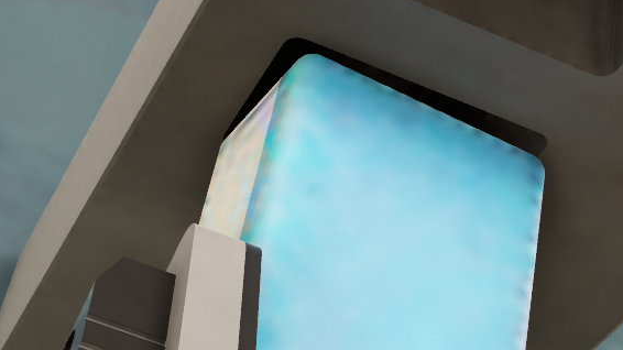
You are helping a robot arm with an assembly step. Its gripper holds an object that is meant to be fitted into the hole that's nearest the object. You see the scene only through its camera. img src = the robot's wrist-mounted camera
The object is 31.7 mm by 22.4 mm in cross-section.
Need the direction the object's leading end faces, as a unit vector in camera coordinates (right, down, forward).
[0.11, -0.73, 0.68]
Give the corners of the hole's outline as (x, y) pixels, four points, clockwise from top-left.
(290, 32), (554, 138), (464, 236), (218, 143)
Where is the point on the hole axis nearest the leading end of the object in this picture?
(381, 147)
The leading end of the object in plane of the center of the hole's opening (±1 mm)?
Yes
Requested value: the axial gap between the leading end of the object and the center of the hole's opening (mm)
0.9 mm
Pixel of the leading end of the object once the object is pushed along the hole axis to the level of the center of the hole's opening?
(385, 140)
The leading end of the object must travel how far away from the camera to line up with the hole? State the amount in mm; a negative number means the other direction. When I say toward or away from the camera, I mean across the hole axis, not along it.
0.2
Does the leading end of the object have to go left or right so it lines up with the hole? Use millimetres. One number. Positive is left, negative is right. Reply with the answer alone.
0.3
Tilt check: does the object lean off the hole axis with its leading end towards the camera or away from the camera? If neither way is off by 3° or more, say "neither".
neither
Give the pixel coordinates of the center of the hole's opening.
(382, 141)
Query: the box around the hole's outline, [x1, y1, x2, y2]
[218, 32, 554, 236]
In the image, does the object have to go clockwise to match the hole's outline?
No.
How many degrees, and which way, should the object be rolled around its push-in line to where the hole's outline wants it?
5° counterclockwise.
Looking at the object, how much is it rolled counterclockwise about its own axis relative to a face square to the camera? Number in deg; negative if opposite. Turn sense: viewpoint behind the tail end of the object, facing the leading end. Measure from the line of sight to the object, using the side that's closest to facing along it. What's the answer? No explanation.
-23
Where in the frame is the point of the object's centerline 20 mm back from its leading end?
(354, 298)
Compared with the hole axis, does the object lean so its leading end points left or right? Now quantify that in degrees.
0°
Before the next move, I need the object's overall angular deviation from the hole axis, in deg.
2°
